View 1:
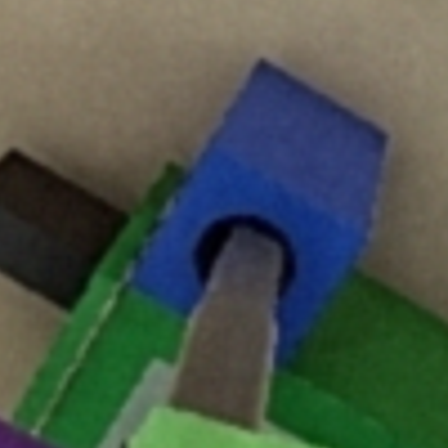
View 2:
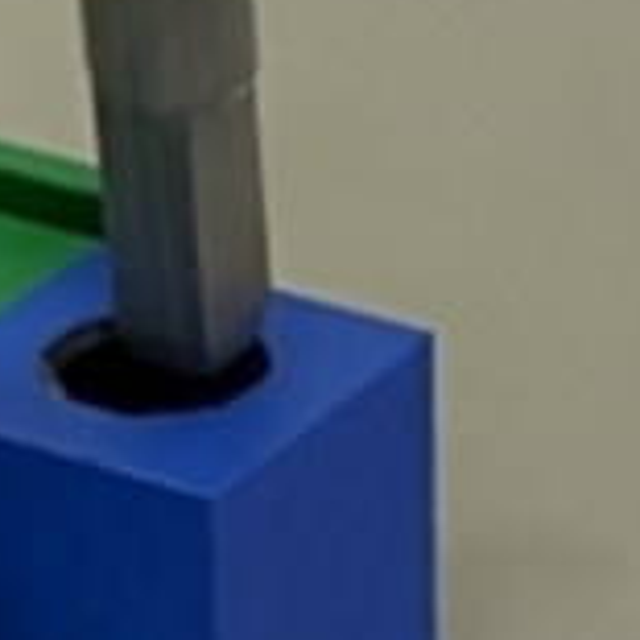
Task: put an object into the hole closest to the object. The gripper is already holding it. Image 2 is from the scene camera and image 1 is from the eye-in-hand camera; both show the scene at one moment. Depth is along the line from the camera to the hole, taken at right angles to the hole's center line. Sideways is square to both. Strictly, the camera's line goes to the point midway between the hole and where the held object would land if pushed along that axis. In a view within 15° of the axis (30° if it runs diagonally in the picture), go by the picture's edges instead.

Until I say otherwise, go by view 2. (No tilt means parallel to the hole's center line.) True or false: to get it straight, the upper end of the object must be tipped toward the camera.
False
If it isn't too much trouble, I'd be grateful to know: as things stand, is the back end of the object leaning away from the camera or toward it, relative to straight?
Toward
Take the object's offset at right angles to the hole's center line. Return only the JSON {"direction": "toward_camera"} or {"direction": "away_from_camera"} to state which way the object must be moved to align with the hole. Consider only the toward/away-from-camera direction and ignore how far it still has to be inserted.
{"direction": "away_from_camera"}
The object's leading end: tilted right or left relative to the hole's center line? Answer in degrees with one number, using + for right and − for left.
3
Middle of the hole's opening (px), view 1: (244, 262)
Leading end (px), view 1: (250, 249)
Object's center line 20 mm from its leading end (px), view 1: (235, 315)
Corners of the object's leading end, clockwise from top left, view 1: (241, 220), (281, 242), (259, 277), (219, 255)
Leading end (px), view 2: (196, 350)
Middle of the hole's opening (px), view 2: (155, 361)
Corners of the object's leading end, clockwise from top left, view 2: (125, 362), (182, 315), (267, 338), (211, 385)
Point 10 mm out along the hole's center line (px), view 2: (151, 230)
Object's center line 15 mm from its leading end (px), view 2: (179, 156)
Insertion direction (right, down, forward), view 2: [0.00, 0.90, 0.44]
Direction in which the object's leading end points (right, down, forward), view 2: [0.05, 0.87, 0.50]
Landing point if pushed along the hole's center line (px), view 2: (197, 370)
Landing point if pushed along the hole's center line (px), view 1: (252, 245)
